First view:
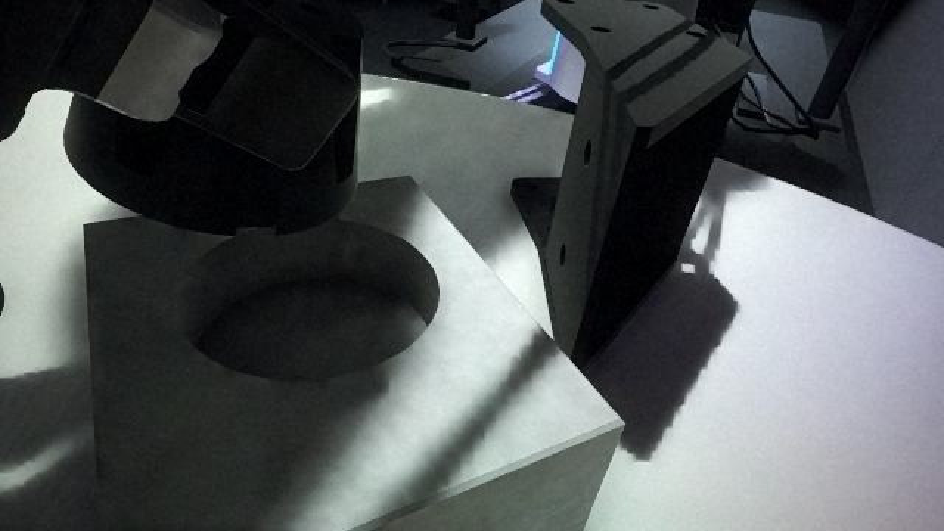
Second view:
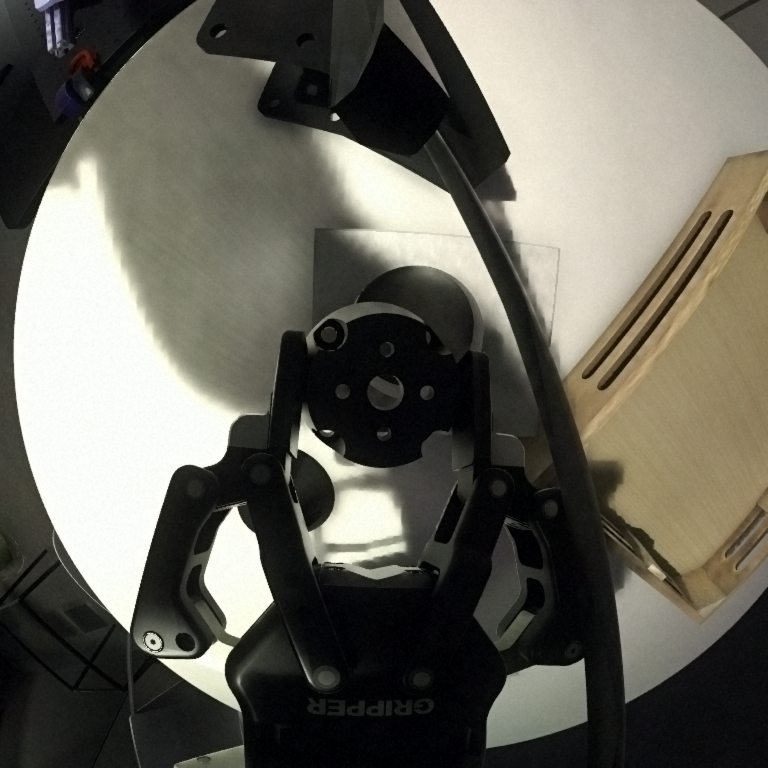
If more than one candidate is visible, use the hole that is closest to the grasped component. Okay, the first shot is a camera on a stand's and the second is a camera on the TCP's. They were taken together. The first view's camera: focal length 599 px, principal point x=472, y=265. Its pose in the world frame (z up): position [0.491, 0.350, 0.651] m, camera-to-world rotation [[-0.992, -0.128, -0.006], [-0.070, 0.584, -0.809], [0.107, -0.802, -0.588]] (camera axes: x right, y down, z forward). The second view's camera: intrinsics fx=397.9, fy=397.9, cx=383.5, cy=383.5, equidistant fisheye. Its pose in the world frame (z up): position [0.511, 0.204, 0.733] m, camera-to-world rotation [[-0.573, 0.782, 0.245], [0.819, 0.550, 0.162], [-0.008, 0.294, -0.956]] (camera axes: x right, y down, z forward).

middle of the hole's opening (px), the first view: x=313, y=286
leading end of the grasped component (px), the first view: x=225, y=152
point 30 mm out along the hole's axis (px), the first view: x=307, y=181
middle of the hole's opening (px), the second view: x=416, y=335
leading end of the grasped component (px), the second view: x=373, y=381
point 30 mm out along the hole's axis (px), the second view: x=421, y=348
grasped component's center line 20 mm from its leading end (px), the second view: x=379, y=386
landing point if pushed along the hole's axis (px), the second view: x=375, y=362
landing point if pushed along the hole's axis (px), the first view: x=240, y=257

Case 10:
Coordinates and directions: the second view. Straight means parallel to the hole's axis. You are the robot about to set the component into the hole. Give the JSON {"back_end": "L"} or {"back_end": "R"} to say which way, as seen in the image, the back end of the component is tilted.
{"back_end": "R"}

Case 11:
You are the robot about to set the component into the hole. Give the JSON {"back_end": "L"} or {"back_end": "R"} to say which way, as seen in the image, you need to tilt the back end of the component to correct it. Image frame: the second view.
{"back_end": "L"}

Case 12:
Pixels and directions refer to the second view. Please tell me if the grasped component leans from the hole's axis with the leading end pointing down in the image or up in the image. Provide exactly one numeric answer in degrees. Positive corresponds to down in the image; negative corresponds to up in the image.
+12

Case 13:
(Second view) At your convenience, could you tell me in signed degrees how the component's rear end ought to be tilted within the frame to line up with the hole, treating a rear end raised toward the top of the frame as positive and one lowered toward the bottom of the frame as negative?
-12°

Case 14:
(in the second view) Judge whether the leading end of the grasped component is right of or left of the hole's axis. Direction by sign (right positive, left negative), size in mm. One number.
-19

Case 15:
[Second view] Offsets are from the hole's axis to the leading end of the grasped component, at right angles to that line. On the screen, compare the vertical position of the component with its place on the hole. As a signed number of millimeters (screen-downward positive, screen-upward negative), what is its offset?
+13 mm

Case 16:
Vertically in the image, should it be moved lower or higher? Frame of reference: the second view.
Higher
